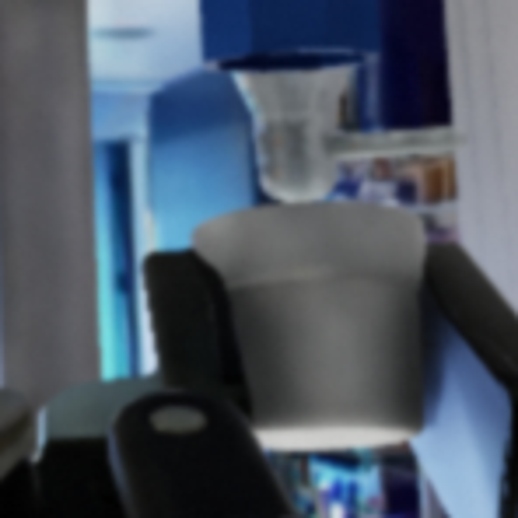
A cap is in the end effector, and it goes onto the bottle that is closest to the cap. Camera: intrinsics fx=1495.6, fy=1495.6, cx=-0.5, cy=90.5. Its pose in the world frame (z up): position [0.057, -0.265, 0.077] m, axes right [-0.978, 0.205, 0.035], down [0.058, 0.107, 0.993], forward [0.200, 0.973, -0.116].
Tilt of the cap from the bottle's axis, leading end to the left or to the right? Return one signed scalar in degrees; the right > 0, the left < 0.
-1
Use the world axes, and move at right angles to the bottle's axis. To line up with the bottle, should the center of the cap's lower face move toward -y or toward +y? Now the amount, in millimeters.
Unclear from this view: somewhere between 11.0 mm -y and 2.0 mm +y. I'd look again from closer, or from another side.
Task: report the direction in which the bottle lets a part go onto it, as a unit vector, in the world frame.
[0.00, 0.00, -1.00]
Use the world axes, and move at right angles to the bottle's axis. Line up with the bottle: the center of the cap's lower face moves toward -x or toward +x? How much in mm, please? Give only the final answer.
+x, 0.3 mm
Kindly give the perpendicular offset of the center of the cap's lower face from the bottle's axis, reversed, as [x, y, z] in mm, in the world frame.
[0.3, -5.2, 0.0]
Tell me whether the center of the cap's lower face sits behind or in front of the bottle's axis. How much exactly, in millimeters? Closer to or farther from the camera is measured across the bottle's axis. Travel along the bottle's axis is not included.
Hard to tell from this view: probably between 4.0 mm in front and 9.0 mm behind. I'd look again from closer, or from another side.
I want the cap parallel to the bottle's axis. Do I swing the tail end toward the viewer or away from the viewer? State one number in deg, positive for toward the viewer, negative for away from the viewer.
-13
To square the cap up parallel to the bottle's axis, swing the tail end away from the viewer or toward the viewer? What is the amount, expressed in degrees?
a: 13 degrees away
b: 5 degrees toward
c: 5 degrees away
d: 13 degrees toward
a
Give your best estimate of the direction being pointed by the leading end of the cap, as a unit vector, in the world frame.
[0.02, 0.22, -0.97]
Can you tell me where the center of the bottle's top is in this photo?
(291, 63)
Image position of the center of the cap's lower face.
(304, 229)
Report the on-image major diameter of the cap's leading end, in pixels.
232 px
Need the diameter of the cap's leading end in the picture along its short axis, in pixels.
55 px
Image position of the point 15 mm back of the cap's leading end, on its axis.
(315, 364)
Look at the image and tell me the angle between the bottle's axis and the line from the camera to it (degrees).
83 degrees
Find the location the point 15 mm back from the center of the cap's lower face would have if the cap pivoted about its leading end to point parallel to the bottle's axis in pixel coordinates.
(312, 366)
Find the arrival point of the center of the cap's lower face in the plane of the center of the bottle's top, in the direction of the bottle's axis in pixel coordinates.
(295, 68)
